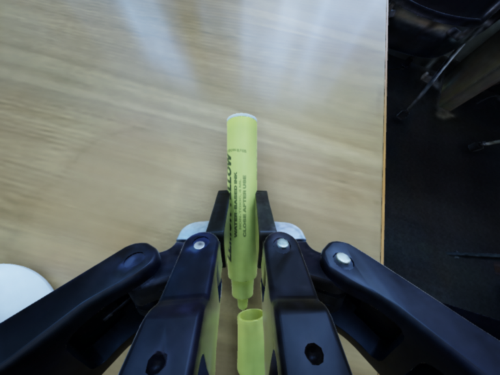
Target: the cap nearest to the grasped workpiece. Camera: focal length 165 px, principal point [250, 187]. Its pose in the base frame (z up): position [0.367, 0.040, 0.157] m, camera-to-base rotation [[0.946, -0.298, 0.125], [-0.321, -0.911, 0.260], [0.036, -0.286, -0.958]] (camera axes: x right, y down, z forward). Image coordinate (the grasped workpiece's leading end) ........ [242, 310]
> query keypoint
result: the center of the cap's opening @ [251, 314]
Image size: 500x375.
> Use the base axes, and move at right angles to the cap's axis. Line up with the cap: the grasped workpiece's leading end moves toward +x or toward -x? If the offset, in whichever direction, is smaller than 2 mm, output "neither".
+x
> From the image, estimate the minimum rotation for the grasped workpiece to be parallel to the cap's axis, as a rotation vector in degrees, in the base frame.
[-12, 3, 4]
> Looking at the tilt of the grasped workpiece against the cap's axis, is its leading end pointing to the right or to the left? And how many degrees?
Left, 4°
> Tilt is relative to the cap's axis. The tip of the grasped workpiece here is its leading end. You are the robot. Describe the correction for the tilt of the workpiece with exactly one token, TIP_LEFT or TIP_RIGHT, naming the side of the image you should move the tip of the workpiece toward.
TIP_RIGHT
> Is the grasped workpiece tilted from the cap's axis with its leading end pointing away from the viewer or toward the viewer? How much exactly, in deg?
Away, 13°
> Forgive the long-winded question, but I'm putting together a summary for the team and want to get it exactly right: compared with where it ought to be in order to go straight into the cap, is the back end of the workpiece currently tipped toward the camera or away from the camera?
Toward
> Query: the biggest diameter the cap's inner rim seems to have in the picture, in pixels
24 px
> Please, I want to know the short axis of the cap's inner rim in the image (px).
11 px
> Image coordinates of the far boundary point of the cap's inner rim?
[250, 309]
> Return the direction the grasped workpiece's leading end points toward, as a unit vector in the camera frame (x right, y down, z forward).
[0.01, 1.00, -0.07]
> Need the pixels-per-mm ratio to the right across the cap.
1.8
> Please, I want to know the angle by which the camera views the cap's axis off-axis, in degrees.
69°
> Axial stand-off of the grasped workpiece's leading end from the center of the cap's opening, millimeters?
2.5 mm
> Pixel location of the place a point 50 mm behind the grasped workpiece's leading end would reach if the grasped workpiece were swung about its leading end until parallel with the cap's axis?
[237, 220]
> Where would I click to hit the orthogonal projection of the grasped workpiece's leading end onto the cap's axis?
[251, 309]
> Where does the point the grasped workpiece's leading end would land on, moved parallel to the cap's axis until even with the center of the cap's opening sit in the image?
[243, 315]
